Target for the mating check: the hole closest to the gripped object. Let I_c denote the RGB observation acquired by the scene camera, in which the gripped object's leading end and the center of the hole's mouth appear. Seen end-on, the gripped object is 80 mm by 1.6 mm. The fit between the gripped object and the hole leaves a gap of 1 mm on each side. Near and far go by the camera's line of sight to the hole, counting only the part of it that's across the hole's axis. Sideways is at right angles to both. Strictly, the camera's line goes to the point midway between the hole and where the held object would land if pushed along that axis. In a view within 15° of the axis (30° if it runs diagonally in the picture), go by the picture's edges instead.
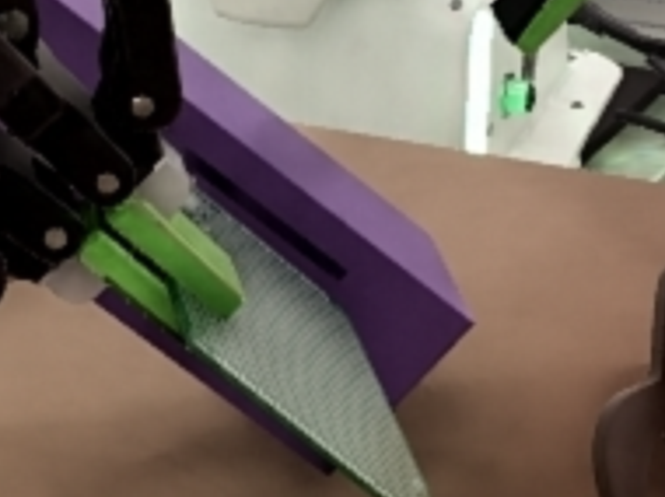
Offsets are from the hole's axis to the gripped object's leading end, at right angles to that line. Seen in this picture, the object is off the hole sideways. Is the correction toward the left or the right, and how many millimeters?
Toward the right, 1.8 mm

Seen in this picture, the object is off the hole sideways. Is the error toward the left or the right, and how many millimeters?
Toward the left, 1.8 mm

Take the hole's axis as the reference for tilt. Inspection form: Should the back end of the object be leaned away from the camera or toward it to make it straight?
The back end should be leaned 2° toward the camera.

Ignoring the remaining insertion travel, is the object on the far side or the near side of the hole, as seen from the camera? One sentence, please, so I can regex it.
It is on the near side.

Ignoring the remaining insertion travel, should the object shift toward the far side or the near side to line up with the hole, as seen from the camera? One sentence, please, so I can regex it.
It should shift toward the far side.

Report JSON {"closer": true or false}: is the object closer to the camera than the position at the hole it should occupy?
{"closer": true}

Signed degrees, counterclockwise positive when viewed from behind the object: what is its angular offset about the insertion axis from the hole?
-2

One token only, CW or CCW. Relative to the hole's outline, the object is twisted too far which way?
CW
